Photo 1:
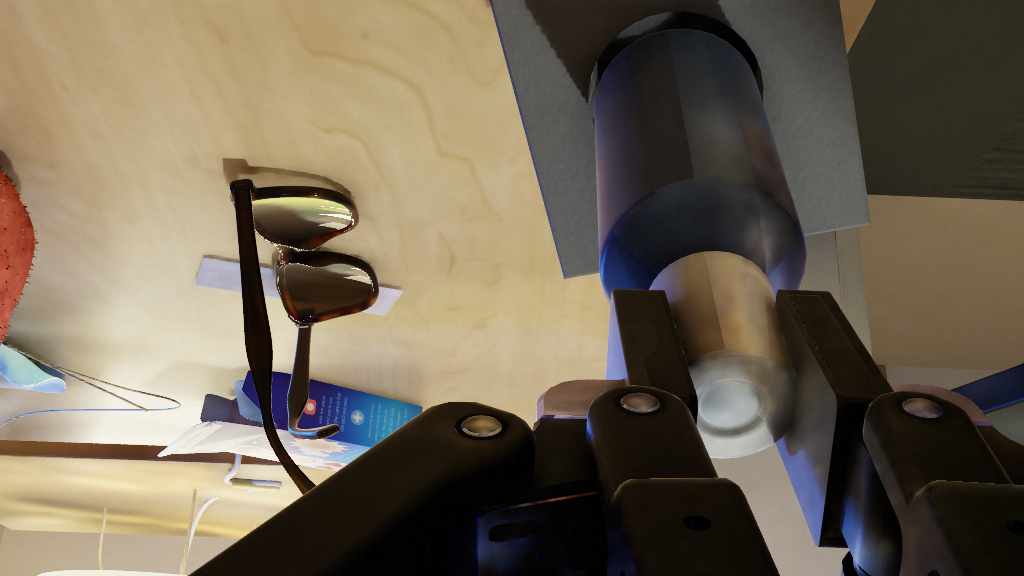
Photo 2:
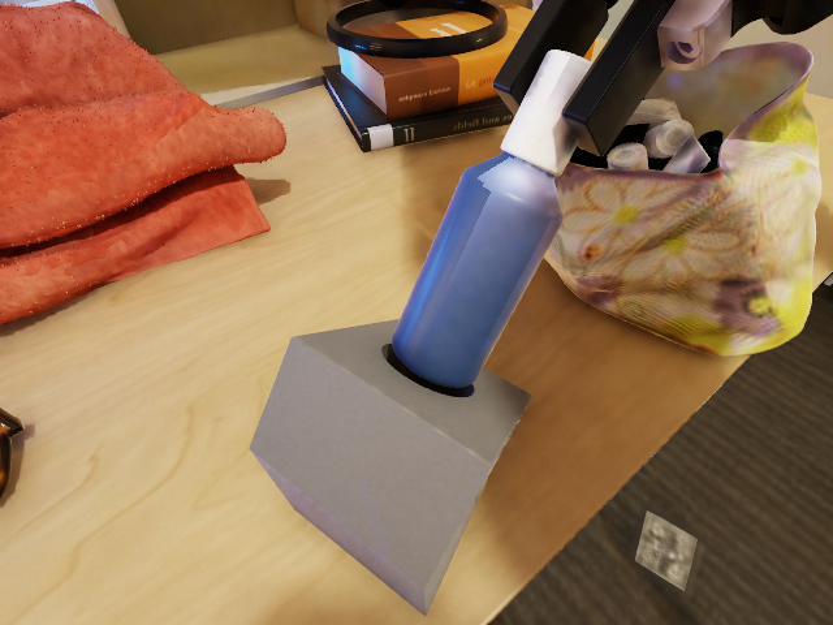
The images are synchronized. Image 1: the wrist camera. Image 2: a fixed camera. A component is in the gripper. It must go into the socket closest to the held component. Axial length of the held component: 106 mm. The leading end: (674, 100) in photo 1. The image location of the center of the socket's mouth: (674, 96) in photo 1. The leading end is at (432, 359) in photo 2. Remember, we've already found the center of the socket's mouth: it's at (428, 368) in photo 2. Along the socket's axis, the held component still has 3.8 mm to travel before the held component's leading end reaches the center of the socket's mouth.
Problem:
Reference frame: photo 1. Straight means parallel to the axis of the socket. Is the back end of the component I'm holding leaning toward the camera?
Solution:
No.
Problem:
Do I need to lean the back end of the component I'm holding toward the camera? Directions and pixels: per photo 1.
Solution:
Yes.
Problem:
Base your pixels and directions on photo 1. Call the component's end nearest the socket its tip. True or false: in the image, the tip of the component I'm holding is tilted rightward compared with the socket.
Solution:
False
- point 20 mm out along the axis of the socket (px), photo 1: (673, 123)
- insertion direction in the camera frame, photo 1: [0.14, -0.44, 0.89]
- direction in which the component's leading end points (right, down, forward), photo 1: [0.03, -0.56, 0.83]
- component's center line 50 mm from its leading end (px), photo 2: (493, 243)
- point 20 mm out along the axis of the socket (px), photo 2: (450, 322)
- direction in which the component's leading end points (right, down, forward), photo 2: [-0.39, 0.83, 0.40]
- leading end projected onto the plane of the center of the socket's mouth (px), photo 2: (428, 368)
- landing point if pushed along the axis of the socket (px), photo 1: (674, 95)
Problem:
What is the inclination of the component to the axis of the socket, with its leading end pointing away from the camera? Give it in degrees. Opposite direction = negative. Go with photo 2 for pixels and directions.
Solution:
10.3
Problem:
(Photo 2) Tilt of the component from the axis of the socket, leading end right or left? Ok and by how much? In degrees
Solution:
left, 1.6°
